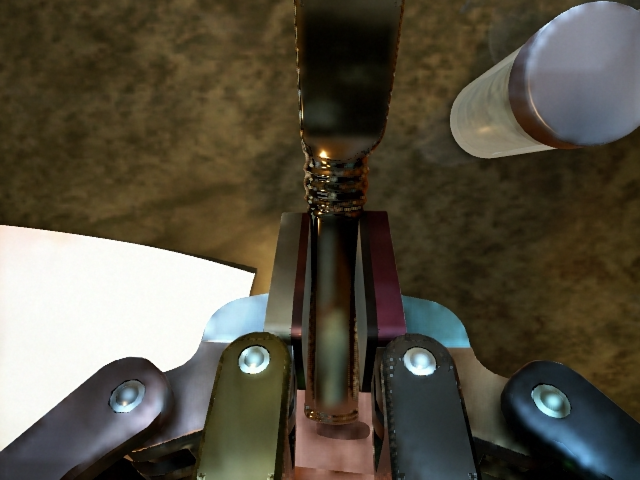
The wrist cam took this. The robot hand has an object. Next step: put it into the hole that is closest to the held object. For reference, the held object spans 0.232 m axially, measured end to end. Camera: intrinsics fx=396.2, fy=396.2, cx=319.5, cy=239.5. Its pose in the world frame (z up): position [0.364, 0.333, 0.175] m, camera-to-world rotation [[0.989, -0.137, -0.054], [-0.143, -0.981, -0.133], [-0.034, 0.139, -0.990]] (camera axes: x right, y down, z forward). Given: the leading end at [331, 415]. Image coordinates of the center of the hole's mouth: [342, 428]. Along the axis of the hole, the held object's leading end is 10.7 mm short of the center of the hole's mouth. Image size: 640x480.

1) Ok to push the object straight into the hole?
Not yet. Tilt the object's back end 11° farther from the camera, pivoting on its leading end. Move the object 4.5 mm right and 2.3 mm farther from the camera. Then guide it straight in.
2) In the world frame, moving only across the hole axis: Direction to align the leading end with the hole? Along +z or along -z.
-z
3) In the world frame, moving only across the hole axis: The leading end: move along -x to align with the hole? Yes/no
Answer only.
No
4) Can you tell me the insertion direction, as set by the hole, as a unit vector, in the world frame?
[-0.12, -0.94, -0.33]
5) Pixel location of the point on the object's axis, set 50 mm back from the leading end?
[332, 333]
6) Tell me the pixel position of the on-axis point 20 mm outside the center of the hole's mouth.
[342, 394]
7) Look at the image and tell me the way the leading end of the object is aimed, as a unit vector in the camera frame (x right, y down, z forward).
[0.01, 0.79, 0.61]
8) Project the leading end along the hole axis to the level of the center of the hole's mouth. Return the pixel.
[331, 433]
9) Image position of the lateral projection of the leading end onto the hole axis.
[342, 410]
